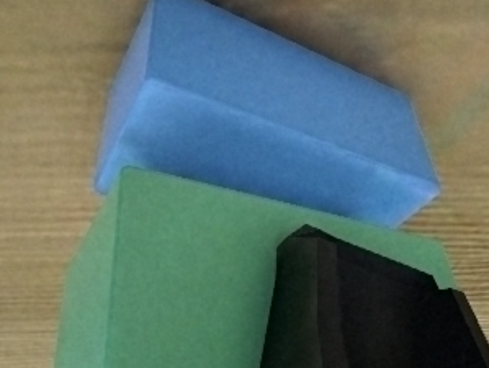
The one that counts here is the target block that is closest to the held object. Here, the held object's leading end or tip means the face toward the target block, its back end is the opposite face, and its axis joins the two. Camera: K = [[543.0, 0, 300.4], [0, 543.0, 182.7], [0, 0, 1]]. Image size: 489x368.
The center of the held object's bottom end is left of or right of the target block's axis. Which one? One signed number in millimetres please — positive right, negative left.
-3.1
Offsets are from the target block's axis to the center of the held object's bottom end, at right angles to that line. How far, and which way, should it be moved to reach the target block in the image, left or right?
3.1 mm right
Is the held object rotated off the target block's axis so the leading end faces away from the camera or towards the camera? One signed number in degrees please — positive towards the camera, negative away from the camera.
+3
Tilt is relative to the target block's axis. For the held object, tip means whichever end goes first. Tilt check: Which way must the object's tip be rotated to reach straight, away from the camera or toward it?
The tip must be rotated 3° away from the camera.
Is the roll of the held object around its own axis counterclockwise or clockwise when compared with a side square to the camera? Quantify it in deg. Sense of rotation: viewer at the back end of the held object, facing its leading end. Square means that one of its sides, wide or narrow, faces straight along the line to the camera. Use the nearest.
clockwise, 32 degrees
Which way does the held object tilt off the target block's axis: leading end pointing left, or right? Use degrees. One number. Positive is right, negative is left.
-2
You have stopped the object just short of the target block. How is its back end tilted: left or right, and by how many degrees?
Right, 2°
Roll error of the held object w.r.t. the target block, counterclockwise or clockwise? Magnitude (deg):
counterclockwise, 1 degree
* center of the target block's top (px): (276, 193)
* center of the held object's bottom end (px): (264, 253)
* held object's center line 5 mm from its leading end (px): (267, 279)
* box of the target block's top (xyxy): [87, 78, 446, 264]
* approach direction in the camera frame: [-0.11, -0.76, 0.64]
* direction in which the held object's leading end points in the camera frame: [-0.14, -0.78, 0.60]
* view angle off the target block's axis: 51 degrees
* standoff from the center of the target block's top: 12.8 mm
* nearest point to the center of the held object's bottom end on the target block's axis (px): (282, 250)
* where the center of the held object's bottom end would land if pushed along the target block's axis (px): (259, 195)
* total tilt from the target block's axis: 3 degrees
